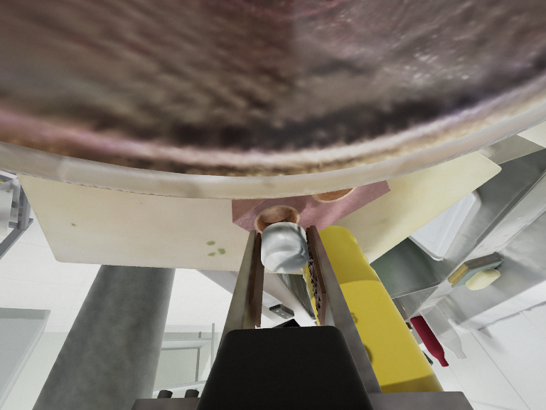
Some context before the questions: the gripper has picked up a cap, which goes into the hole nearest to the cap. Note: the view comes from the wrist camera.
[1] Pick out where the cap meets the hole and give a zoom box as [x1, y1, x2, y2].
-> [200, 170, 320, 290]
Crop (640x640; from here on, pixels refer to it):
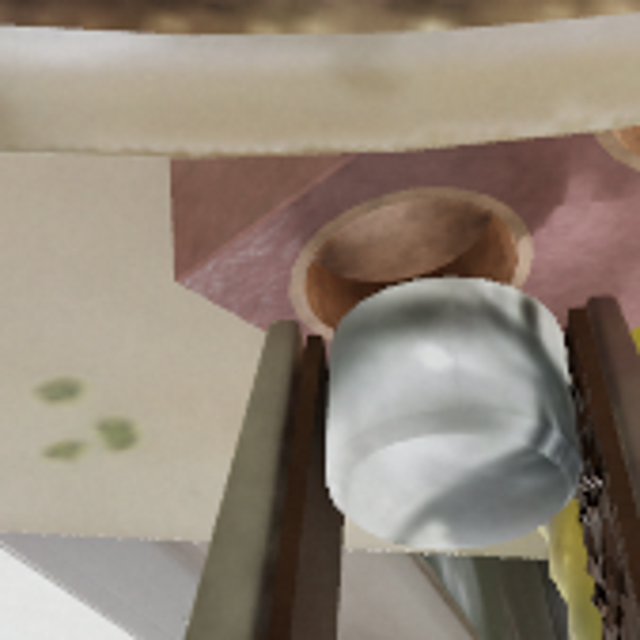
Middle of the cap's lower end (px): [446, 352]
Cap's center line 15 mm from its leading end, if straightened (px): [473, 456]
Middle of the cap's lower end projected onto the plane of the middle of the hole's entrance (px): [421, 259]
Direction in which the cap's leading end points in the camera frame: [-0.01, -0.71, 0.71]
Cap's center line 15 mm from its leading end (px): [452, 457]
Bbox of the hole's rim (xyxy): [303, 198, 518, 343]

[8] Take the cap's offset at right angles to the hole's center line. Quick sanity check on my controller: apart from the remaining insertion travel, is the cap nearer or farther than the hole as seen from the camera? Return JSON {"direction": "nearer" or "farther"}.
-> {"direction": "nearer"}

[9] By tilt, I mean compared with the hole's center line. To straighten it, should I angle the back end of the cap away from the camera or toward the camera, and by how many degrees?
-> Away from the camera, 2 degrees
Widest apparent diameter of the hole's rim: 219 px
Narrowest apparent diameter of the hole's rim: 137 px
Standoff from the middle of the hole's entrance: 0.016 m
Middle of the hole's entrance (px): [412, 275]

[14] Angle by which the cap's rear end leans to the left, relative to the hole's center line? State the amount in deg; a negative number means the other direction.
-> 9
